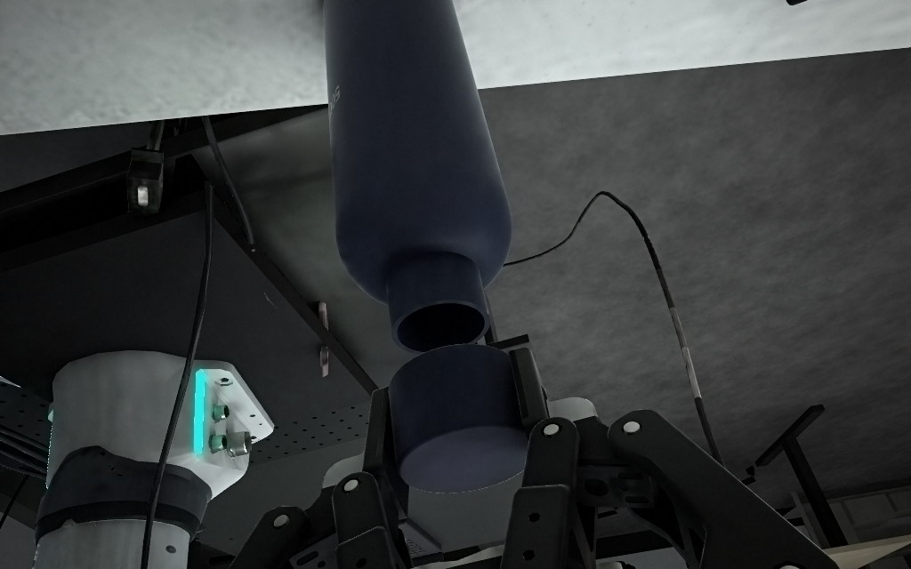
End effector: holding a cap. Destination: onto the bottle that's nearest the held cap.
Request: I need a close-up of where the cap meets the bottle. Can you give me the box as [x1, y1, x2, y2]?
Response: [280, 100, 670, 490]
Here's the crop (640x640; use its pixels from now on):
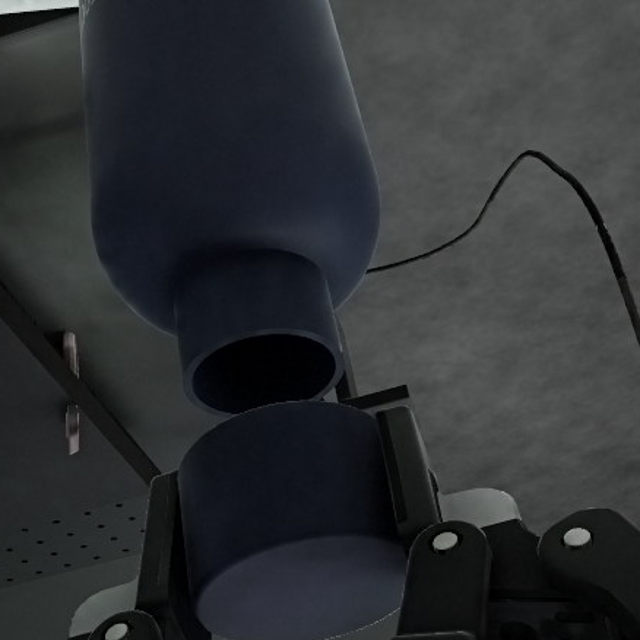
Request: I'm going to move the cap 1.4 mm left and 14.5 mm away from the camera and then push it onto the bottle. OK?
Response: No. Swing the cap's back end 5° away from the camera, pivoting on its leading end. Then make that move, and slide it straight on.
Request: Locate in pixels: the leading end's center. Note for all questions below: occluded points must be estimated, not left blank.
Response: [285, 463]
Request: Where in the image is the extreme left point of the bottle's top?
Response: [182, 390]
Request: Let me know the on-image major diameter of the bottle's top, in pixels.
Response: 163
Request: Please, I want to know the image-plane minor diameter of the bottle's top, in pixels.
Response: 87
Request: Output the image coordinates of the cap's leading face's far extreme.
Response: [294, 516]
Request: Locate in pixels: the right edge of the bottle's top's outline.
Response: [345, 362]
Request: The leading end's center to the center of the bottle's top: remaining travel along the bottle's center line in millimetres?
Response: 29.7 mm
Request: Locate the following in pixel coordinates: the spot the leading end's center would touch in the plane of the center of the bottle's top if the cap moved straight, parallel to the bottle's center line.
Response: [264, 339]
